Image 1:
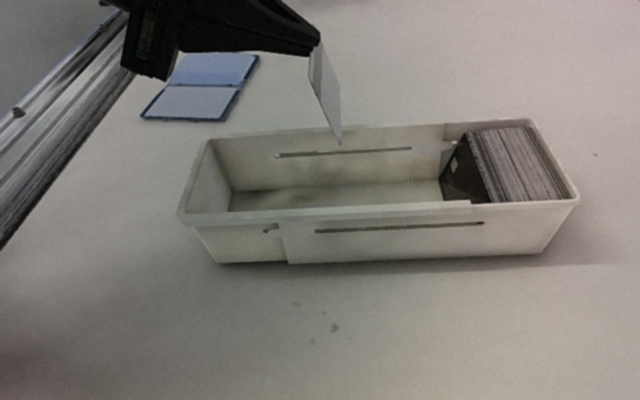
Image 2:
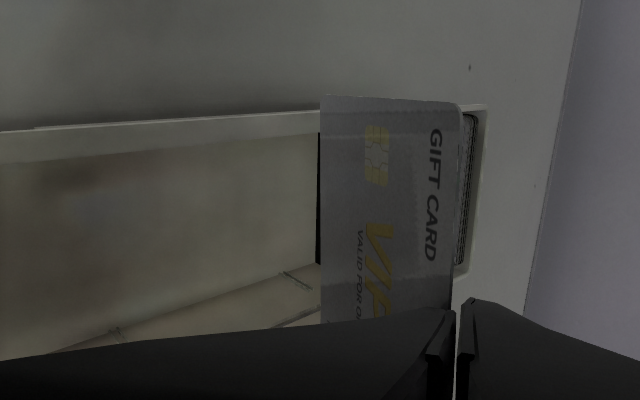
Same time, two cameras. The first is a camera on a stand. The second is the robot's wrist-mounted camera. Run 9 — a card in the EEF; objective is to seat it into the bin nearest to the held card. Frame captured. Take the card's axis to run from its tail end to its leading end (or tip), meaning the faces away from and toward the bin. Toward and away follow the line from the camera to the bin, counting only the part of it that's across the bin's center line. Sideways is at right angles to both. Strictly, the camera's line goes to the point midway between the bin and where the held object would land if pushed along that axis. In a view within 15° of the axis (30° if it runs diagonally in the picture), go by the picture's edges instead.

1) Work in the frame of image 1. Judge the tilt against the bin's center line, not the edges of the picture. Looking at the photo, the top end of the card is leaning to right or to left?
left
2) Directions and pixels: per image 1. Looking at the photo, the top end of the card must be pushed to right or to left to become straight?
right
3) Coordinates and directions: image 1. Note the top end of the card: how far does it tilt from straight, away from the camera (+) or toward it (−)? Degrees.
2°
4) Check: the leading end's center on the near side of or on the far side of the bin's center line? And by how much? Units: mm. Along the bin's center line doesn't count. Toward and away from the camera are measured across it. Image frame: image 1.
16.2 mm to the far side
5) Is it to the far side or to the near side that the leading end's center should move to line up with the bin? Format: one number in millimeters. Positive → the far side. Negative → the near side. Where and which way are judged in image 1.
-16.2
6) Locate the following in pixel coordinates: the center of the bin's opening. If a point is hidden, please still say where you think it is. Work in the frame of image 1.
(370, 164)
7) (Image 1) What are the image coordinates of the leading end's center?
(340, 113)
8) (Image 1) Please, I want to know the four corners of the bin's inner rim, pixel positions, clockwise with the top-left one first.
(210, 138), (531, 117), (580, 198), (183, 218)
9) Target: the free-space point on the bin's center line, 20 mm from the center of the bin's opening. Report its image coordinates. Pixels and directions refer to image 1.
(370, 143)
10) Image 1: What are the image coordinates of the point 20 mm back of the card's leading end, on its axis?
(330, 90)
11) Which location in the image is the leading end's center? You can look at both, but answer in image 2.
(321, 248)
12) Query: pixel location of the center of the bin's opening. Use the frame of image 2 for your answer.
(295, 250)
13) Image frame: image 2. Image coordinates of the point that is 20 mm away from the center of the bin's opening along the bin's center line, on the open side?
(333, 267)
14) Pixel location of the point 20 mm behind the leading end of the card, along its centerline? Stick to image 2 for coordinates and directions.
(356, 272)
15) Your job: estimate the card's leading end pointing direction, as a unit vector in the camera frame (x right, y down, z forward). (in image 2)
[-0.43, -0.22, 0.87]
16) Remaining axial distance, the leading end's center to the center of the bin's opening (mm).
35.1 mm
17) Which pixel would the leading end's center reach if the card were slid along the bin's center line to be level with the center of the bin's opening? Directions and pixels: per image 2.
(249, 218)
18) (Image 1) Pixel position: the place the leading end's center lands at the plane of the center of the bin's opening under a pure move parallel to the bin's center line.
(342, 152)
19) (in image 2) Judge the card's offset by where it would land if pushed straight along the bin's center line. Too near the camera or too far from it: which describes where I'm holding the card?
Too near the camera.
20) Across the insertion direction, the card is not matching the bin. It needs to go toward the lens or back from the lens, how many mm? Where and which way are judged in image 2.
Back from the lens, 25.8 mm.
